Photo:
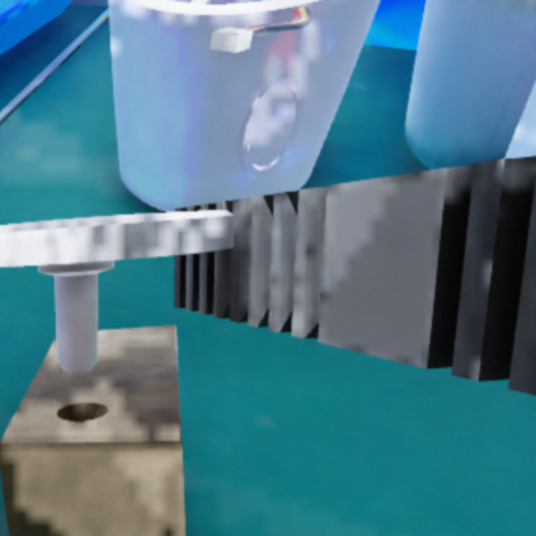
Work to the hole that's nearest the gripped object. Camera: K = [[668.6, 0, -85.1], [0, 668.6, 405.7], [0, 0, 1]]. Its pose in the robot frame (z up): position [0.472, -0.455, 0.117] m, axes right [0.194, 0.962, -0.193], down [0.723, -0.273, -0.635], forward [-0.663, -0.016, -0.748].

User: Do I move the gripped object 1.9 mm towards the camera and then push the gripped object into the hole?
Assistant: Not yet. Swing the gripped object's rear end 4° left and 6° towards the camera, pivoting on its leading end. Then make that move, and slide it straight in.
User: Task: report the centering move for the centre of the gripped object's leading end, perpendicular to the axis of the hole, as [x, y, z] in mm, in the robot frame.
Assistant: [1.6, -0.4, 0.9]
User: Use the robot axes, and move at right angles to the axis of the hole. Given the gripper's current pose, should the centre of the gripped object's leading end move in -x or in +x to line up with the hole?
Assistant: +x
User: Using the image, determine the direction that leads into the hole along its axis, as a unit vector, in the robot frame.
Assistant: [0.49, -0.10, -0.86]
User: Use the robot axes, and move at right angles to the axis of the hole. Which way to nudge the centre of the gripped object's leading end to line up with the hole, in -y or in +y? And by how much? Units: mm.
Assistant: -y, 0.4 mm
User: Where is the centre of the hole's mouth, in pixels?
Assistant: x=82, y=411
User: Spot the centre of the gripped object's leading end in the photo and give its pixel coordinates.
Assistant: x=77, y=369
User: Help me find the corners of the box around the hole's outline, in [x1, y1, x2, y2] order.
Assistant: [56, 402, 108, 421]
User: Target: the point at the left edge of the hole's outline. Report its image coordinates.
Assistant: x=56, y=413
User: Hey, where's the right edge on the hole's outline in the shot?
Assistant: x=108, y=409
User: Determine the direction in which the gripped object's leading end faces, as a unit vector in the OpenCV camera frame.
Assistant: [0.07, 0.97, 0.24]
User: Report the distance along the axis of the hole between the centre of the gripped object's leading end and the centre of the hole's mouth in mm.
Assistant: 4.6 mm
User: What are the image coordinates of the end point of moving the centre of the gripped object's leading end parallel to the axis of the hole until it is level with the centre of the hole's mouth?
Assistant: x=80, y=406
